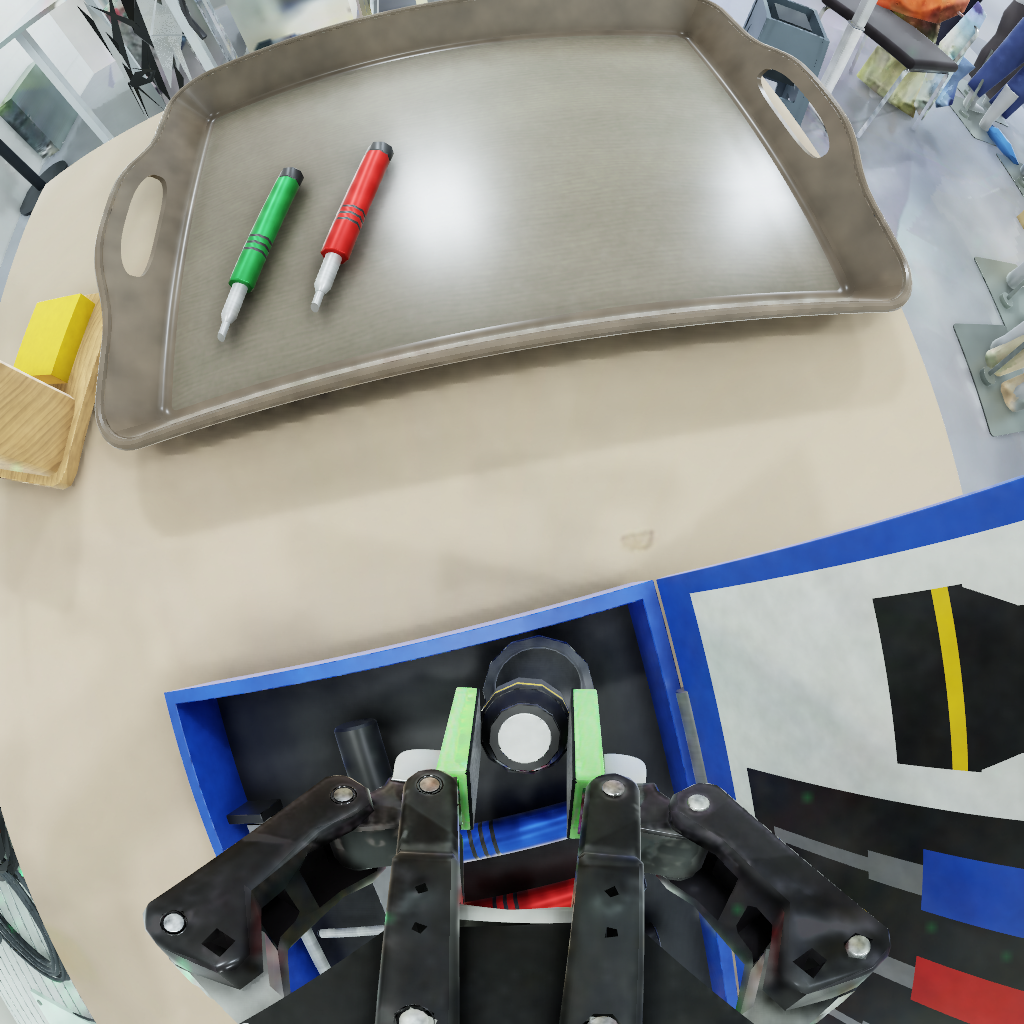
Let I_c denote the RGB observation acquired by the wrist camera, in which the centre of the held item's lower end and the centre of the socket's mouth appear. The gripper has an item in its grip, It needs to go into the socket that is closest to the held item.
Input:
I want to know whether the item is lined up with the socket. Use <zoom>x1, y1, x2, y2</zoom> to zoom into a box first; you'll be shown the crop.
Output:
<zoom>460, 600, 670, 810</zoom>
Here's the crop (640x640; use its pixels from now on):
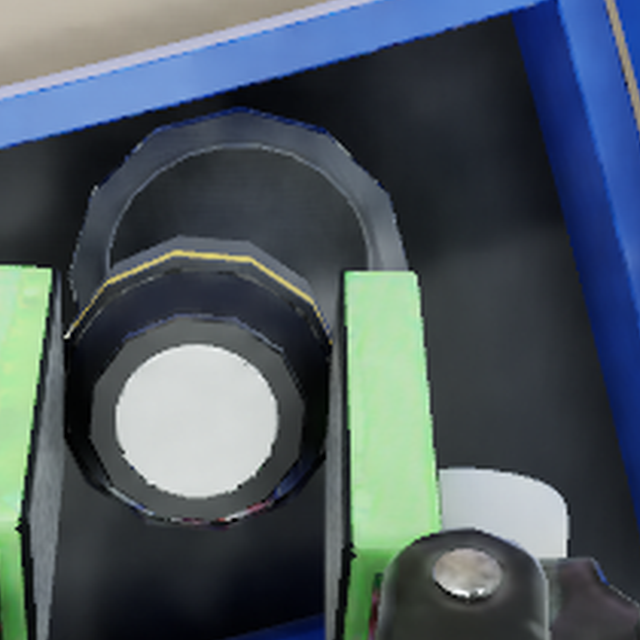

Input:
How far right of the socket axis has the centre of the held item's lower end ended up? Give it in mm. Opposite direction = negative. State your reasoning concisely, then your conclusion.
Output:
Leading end at x=202, y=362, socket at x=239, y=278
Gap along the axis ≈ 12.4 mm
Pushed straight in, it lands at x=202, y=337
Its miss has a component of 36.7 px left
Scale that way ≈ 8.72 px/mm
Offset = 36.7 / 8.72 = 4.2 mm
Answer: -4.2

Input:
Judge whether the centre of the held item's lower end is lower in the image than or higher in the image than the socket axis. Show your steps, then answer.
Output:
Leading end at x=202, y=362, socket at x=239, y=278
Gap along the axis ≈ 12.4 mm
Pushed straight in, it lands at x=202, y=337
Its miss has a component of 59.4 px down in the image
Scale that way ≈ 8.34 px/mm
Offset = 59.4 / 8.34 = 7.1 mm
Answer: Lower

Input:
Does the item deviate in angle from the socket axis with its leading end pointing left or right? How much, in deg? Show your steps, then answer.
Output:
Leading end at x=202, y=362
20 mm back along its center line: x=197, y=409
If it were straight, that would be at x=200, y=411
The difference has a component of 2.6 px left
At about 10.53 px/mm, that's 2.6 / 10.53 = 0.2 mm
Its back end leans asin(0.2 / 20) = 1° that way, so its leading end points right
Answer: Right, 1°

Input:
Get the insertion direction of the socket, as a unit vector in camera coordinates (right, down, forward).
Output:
[0.03, 0.16, 0.99]
